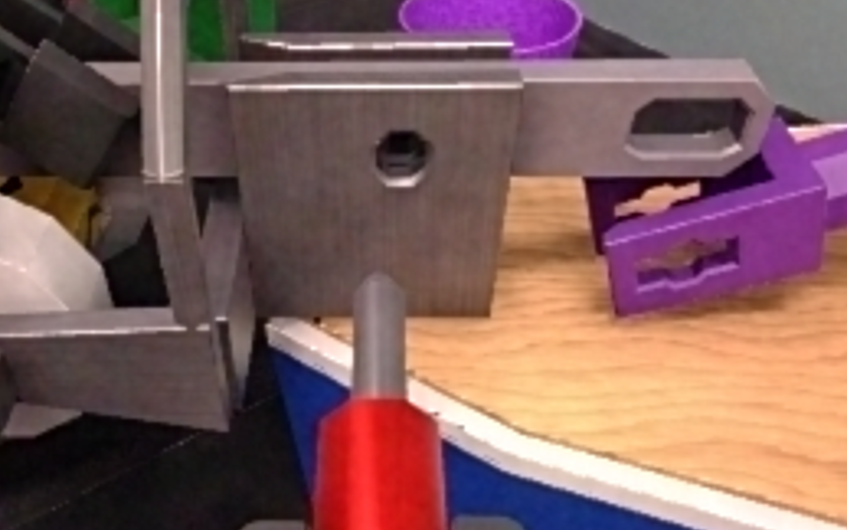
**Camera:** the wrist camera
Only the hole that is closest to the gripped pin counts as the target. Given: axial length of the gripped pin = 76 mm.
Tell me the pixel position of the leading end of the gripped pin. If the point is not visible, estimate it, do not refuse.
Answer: (378, 282)
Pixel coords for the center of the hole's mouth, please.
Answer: (402, 158)
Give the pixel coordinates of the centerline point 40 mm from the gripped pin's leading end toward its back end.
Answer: (379, 474)
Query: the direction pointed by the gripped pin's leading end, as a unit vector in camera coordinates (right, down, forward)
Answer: [0.03, -0.74, 0.67]
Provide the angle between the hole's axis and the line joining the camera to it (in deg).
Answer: 30°
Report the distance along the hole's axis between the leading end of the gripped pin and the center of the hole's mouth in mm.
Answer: 26.1 mm
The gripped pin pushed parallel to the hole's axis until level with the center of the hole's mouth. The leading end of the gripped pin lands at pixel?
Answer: (378, 194)
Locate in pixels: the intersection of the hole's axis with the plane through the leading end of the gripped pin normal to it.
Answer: (405, 245)
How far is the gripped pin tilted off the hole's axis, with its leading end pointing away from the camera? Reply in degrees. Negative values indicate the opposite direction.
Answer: -1
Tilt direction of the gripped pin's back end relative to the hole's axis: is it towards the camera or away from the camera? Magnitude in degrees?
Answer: away, 1°
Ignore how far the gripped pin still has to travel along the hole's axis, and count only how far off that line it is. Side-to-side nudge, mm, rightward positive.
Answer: 4.4 mm
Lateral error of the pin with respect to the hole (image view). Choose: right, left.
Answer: Left
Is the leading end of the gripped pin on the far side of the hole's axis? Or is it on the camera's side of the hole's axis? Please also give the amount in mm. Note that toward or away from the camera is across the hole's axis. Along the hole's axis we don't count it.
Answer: far side, 7.2 mm
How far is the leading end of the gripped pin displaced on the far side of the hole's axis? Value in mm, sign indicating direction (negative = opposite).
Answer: +7.2
